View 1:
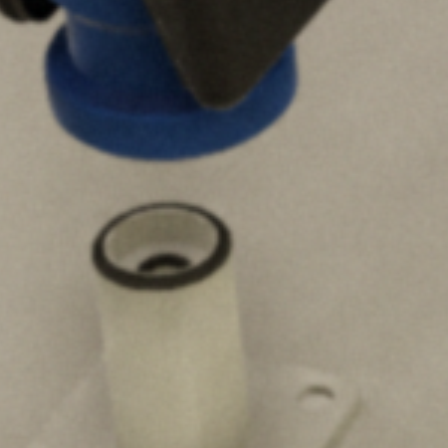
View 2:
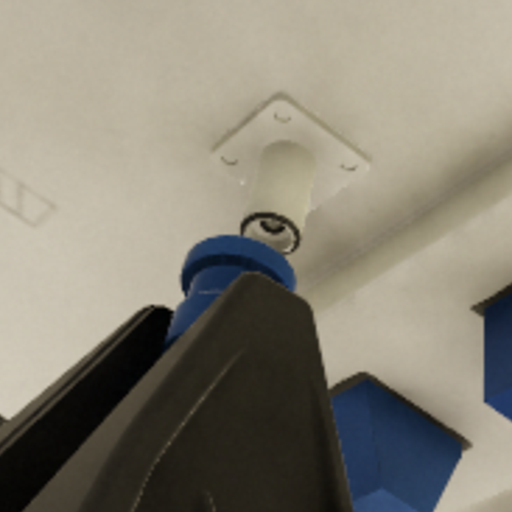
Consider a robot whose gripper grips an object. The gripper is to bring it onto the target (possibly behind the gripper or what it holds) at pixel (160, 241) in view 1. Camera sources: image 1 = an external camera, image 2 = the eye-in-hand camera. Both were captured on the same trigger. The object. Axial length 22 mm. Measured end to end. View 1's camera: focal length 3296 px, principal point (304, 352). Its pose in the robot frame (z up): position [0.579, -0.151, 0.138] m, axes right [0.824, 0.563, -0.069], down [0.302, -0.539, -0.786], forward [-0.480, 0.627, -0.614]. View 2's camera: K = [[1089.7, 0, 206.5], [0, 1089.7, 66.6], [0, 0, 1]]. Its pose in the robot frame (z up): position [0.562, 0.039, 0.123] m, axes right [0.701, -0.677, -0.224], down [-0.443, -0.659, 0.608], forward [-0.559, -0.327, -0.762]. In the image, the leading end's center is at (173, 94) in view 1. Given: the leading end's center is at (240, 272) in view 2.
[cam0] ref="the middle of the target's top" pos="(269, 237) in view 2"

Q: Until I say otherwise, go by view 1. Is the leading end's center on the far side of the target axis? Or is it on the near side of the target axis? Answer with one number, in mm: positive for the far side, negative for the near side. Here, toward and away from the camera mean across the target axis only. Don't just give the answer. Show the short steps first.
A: View 1: leading end at (173, 94), target at (160, 241)
View 2: leading end at (240, 272), target at (269, 237)
Let g be the gap along the axis, d the offset away from view 1's camera, and s the offset to the right in view 1
s ≈ 1.8 mm
In view 1 it looks 8.5 mm out along the axis: 0.81 g + 0.58 d = 8.5
In view 2 it looks -2.5 mm across the axis (right is positive): -1.0 d - 0.02 s = -2.5
Solving: g = 8.7 mm, d = 2.5 mm
So: 2.5

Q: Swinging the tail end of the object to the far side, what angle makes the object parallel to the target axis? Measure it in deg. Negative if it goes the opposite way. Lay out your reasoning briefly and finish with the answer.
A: If it were straight, the object would be seen about 57° from end-on
It's seen about 56° from end-on
Its tail end leans 57 - 56 = 1° to the near side, so its leading end points to the far side
So: 1

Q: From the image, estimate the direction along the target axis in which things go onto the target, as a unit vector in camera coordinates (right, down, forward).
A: [0.07, 0.79, 0.61]

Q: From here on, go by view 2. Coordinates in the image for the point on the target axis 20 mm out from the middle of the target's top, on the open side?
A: (239, 357)

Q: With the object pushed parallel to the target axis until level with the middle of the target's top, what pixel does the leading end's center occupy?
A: (253, 224)

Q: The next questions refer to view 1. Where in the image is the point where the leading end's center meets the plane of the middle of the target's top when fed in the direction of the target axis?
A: (187, 213)
